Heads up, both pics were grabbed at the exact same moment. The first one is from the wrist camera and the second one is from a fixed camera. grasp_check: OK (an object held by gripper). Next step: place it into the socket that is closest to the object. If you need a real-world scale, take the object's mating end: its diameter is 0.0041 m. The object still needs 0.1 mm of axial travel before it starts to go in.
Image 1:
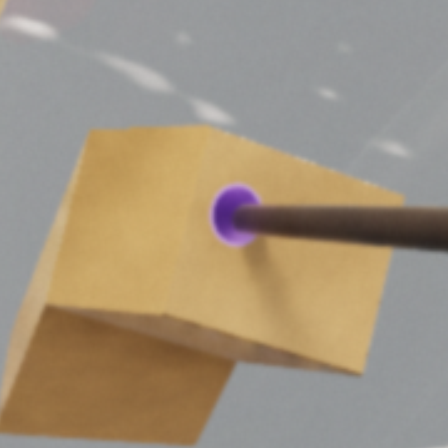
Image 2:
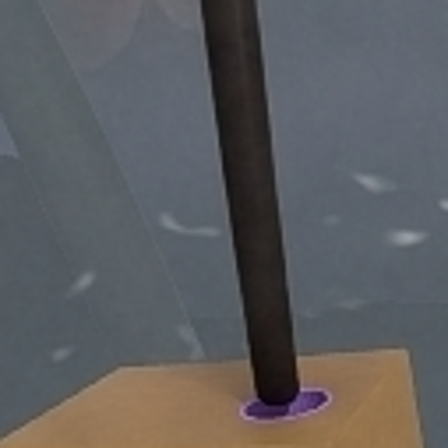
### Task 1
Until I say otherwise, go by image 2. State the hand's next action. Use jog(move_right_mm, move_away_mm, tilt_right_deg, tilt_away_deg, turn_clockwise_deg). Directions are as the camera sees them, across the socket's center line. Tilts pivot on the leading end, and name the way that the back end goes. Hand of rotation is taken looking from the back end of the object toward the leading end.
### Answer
jog(0.5, -0.6, -3, 0, 0)
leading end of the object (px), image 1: (241, 219)
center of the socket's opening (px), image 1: (237, 215)
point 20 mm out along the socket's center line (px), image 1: (332, 217)
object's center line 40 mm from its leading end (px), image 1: (431, 228)
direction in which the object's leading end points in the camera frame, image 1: [-0.48, -0.03, 0.88]
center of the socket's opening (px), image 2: (286, 404)
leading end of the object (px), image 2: (279, 402)
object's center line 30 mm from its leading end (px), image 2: (231, 27)
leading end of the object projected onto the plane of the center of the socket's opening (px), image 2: (279, 403)
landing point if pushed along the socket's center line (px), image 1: (241, 219)
